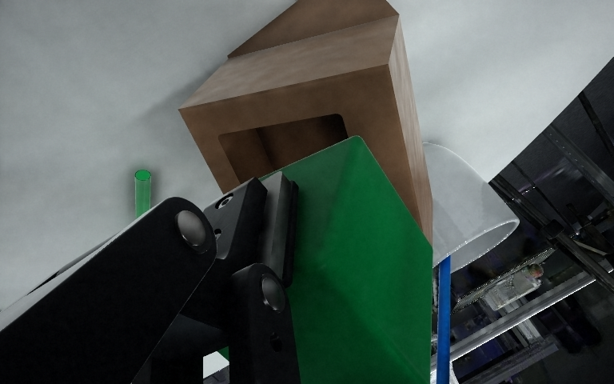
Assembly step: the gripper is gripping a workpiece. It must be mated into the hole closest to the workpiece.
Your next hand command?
Twist the workpiece 17° clockwise, as seen from its rear end. Move the workpiece 0.0170 m left and 0.0103 m to the far side. Then slide it straight in.
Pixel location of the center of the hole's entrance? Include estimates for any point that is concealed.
[296, 179]
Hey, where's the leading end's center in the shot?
[333, 217]
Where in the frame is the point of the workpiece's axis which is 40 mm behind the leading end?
[303, 317]
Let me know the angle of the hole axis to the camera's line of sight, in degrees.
40°
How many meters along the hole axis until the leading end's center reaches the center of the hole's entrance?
0.0241 m
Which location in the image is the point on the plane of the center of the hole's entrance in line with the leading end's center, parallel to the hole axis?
[344, 175]
